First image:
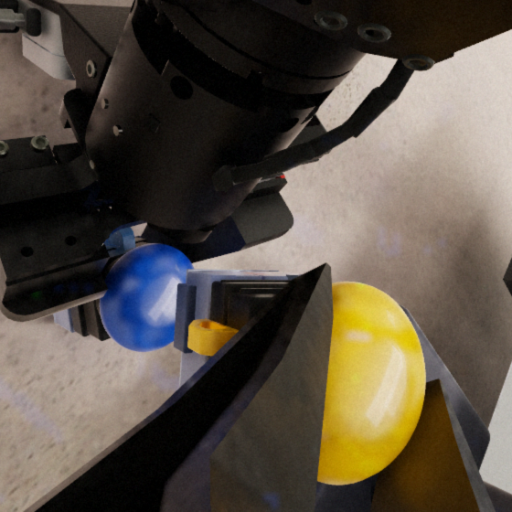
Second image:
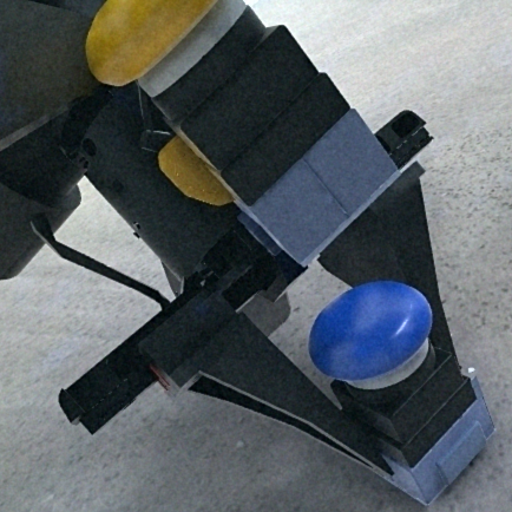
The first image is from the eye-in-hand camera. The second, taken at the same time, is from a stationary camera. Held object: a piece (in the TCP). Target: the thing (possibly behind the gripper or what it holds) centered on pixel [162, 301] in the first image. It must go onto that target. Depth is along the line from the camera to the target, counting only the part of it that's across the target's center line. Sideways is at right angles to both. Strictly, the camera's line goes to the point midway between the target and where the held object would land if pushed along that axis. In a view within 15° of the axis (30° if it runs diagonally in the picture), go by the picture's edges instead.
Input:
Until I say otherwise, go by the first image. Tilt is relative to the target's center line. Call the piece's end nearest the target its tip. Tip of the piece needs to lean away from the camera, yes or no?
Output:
No

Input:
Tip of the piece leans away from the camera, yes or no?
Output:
Yes

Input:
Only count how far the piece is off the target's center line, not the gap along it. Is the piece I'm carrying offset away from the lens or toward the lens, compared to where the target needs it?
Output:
It's offset away from the lens.

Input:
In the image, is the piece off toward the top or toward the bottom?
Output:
Bottom
